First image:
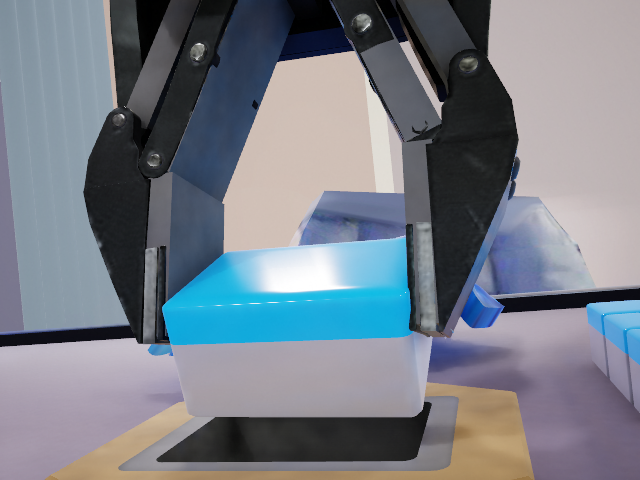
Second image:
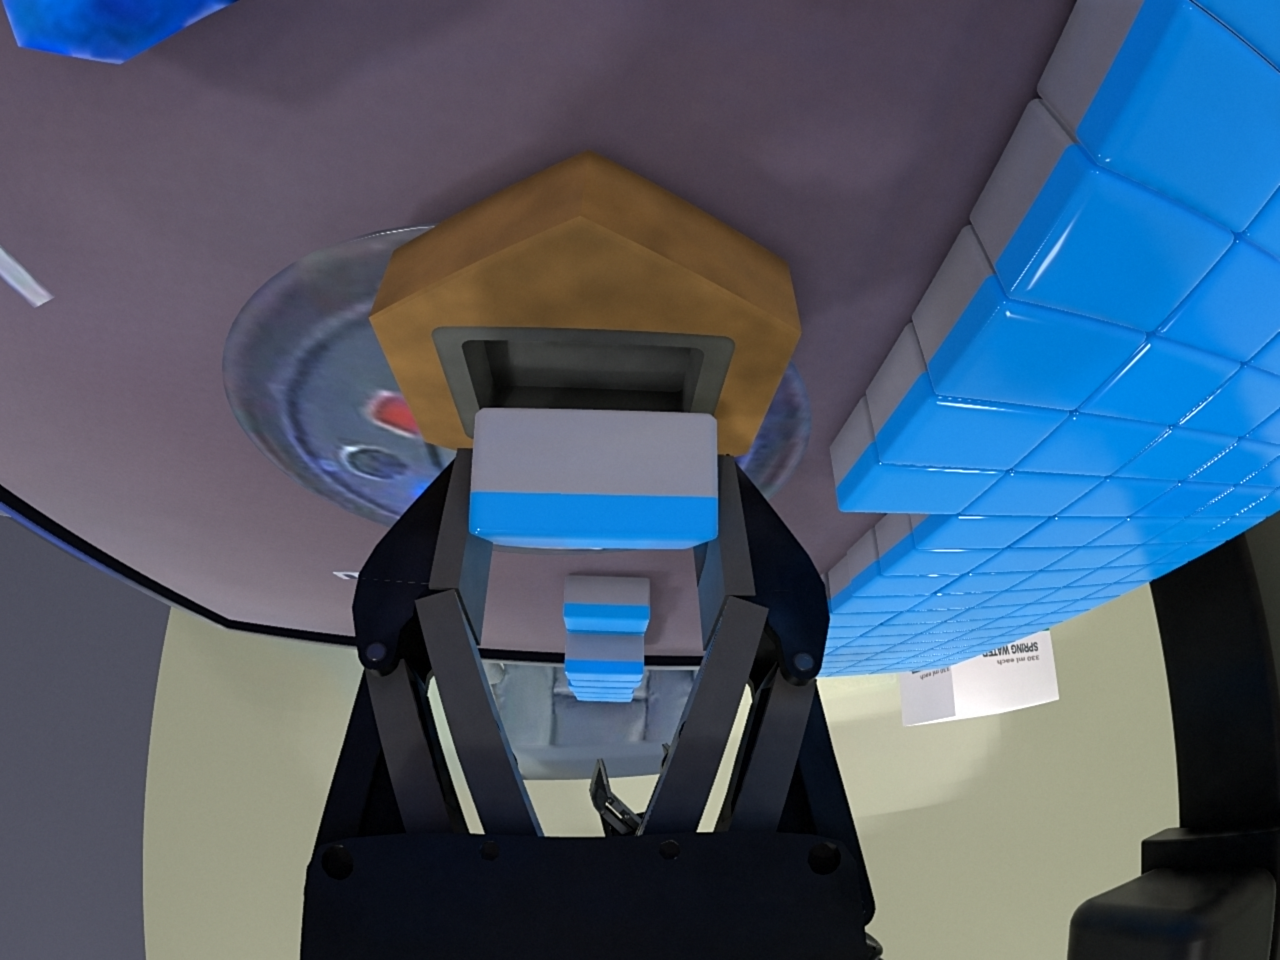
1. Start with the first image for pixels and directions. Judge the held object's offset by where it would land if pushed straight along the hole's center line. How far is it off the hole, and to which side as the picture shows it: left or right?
4.3 mm to the right

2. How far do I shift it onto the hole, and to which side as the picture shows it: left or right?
4.3 mm to the left

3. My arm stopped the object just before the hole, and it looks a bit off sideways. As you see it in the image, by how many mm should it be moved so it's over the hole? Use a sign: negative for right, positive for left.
+4.3 mm

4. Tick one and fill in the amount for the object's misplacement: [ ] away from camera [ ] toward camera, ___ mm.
Away from camera, 1.1 mm

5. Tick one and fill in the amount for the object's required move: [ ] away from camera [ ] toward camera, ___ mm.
Toward camera, 1.1 mm

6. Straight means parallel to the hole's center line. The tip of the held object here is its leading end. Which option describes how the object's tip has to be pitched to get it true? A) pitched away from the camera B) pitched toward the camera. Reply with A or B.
B

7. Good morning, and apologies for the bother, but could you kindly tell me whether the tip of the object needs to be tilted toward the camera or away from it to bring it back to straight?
Toward

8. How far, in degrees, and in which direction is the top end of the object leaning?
4° to the left

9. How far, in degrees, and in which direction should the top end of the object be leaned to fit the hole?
4° to the right

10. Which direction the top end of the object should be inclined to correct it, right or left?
It should be inclined to the right.
